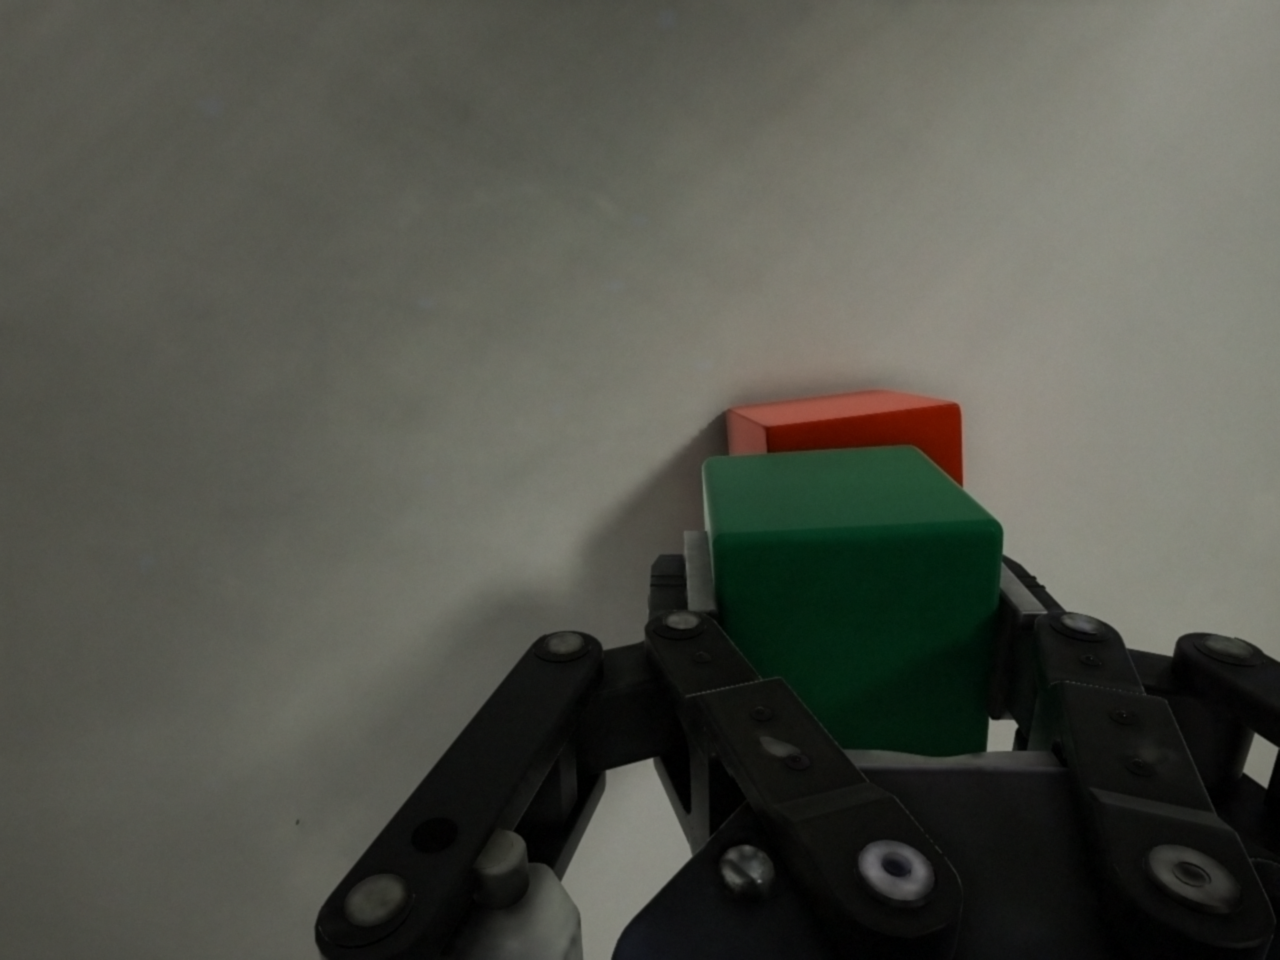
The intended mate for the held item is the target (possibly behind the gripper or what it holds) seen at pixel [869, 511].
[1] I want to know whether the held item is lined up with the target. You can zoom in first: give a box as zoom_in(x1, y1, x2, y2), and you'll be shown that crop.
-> zoom_in(540, 340, 1070, 870)
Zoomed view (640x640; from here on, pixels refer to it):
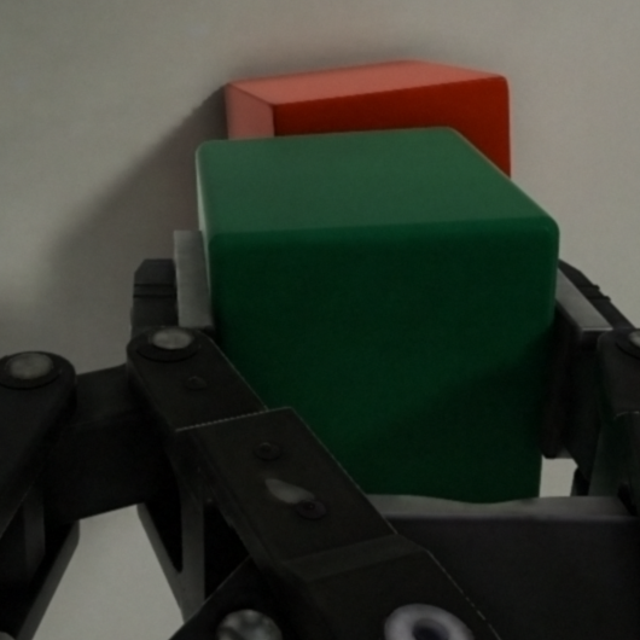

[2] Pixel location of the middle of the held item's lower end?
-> (324, 253)

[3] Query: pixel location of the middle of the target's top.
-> (398, 207)

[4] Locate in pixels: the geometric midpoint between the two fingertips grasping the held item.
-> (337, 273)

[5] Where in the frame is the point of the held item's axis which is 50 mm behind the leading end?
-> (380, 388)

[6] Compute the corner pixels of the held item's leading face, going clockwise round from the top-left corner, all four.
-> (194, 138), (455, 123), (445, 360), (206, 369)

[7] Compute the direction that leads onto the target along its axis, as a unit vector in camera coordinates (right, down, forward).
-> [-0.08, -0.19, 0.98]

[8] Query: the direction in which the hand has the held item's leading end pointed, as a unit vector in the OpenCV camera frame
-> [0.05, -0.31, 0.95]

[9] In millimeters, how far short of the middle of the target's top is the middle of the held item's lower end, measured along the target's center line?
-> 6.0 mm

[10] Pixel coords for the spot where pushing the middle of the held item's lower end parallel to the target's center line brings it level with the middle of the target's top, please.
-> (315, 244)

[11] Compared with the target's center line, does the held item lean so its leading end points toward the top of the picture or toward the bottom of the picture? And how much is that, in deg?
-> up, 7 deg

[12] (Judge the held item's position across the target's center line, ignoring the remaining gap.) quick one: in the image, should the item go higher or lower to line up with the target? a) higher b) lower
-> a

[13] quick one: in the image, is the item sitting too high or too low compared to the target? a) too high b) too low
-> b

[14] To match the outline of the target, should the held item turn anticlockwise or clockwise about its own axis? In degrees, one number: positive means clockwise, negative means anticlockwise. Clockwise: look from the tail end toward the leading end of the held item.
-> -2

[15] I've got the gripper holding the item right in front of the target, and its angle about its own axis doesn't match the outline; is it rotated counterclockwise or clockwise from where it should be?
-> It's rotated 2° clockwise from where it should be.

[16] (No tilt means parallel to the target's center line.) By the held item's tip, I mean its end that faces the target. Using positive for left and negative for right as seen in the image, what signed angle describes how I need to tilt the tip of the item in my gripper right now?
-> 7°

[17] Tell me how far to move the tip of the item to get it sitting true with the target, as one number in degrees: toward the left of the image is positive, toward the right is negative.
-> 7°
